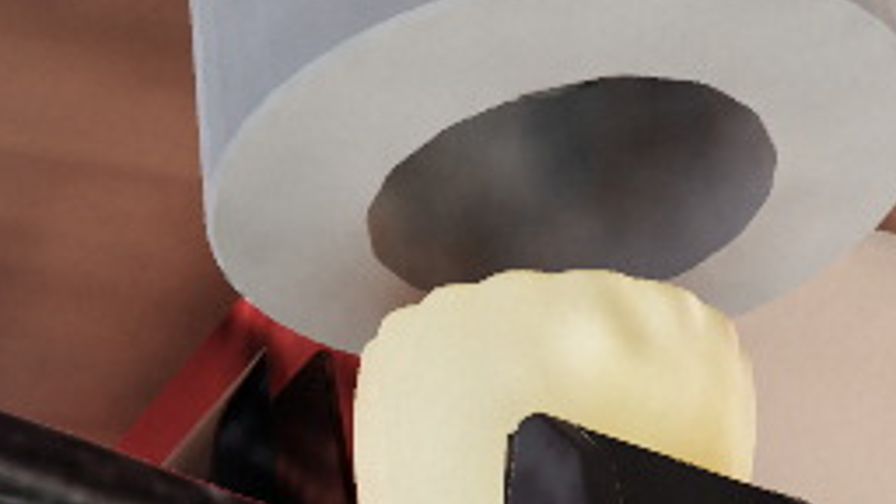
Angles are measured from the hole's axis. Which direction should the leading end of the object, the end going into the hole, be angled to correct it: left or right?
left
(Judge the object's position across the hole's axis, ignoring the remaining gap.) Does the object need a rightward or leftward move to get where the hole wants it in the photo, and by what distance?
Rightward, 3.6 mm
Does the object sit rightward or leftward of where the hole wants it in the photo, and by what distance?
Leftward, 3.6 mm
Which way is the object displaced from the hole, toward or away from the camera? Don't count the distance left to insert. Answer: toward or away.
away
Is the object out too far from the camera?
Yes
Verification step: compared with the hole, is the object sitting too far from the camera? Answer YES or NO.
YES
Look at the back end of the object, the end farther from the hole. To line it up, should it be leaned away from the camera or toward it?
Away
